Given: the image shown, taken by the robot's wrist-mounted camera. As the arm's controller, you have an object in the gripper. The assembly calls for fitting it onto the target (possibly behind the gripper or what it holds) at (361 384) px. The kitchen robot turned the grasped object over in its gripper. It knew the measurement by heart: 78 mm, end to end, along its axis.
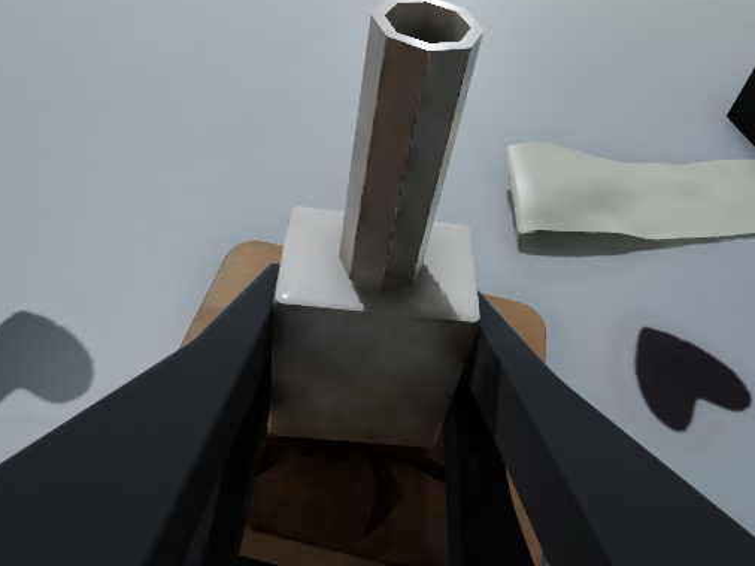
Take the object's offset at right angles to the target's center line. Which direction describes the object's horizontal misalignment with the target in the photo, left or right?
Left
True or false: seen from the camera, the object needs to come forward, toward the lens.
False
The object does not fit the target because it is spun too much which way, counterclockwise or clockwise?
counterclockwise
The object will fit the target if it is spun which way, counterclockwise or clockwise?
clockwise
